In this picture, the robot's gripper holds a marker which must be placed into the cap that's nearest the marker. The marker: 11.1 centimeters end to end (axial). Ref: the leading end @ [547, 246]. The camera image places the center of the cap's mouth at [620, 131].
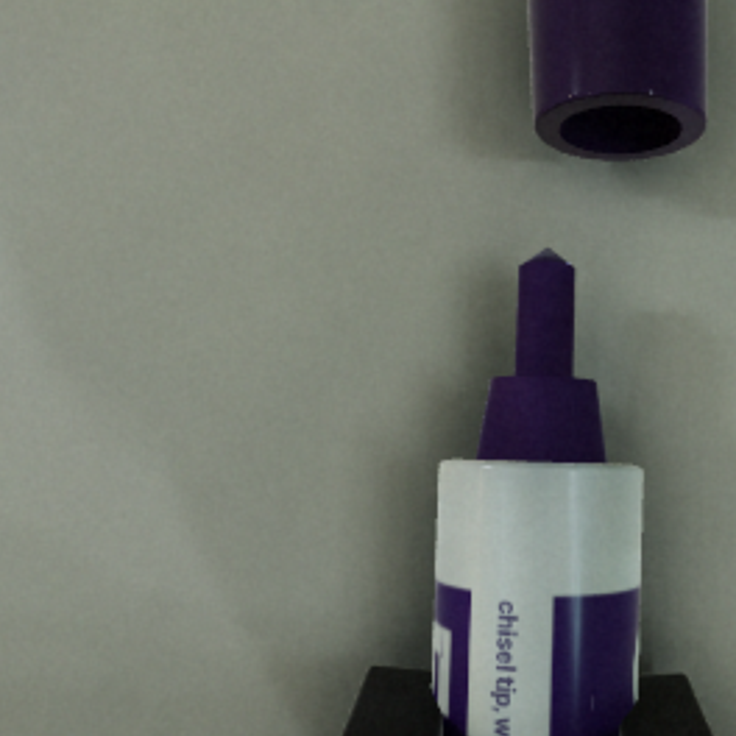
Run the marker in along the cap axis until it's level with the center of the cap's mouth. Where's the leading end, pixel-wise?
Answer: [549, 137]

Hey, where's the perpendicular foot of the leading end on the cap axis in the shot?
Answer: [622, 242]

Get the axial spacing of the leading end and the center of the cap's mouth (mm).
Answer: 10.4 mm

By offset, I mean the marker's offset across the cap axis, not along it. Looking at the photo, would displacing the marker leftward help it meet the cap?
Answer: No

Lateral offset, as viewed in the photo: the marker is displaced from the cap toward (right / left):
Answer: Left

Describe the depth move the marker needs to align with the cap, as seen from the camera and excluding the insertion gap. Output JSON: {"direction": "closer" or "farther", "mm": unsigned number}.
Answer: {"direction": "closer", "mm": 1.5}

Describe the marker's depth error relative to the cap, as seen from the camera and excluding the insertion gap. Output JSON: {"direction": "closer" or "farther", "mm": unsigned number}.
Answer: {"direction": "farther", "mm": 1.5}

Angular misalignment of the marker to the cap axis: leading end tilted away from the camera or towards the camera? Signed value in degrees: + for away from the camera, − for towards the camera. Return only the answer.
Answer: 1
